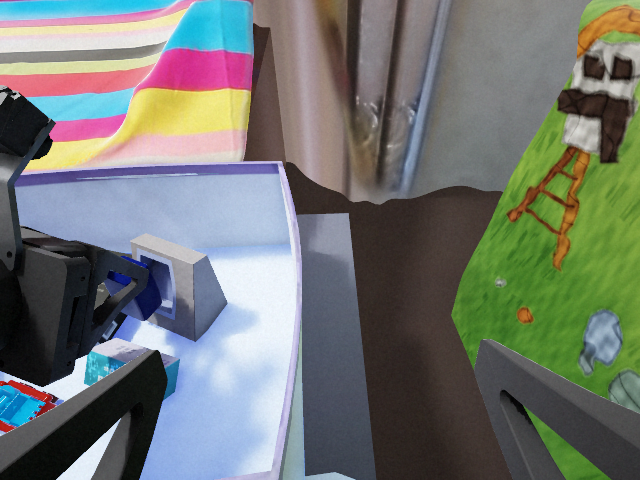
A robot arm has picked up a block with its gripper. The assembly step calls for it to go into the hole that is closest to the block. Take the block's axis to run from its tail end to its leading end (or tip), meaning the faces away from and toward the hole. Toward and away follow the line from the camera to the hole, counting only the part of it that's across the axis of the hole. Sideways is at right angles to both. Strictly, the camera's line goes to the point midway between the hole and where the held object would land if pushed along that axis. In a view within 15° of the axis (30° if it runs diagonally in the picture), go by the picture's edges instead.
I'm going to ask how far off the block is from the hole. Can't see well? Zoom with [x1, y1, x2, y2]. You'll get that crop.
[90, 190, 240, 340]
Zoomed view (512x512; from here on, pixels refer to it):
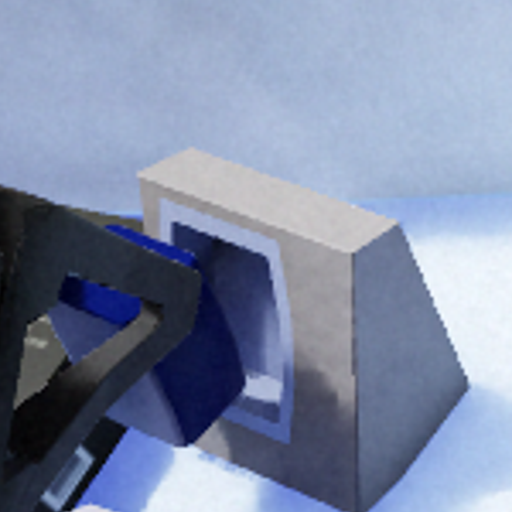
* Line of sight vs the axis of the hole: 55.4°
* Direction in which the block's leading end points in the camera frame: [0.36, -0.62, 0.70]
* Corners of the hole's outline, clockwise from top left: [164, 217], [275, 259], [285, 428], [182, 384]
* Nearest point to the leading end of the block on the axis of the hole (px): [198, 343]
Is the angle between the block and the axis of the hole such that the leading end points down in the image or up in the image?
Up
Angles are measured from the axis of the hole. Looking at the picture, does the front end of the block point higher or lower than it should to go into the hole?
higher
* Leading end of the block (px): [184, 304]
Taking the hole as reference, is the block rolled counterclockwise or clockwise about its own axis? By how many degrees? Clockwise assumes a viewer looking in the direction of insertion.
Clockwise, 2.2°
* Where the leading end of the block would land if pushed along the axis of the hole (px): [213, 287]
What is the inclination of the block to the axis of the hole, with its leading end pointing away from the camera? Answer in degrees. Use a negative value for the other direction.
-10.6
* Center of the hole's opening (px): [226, 325]
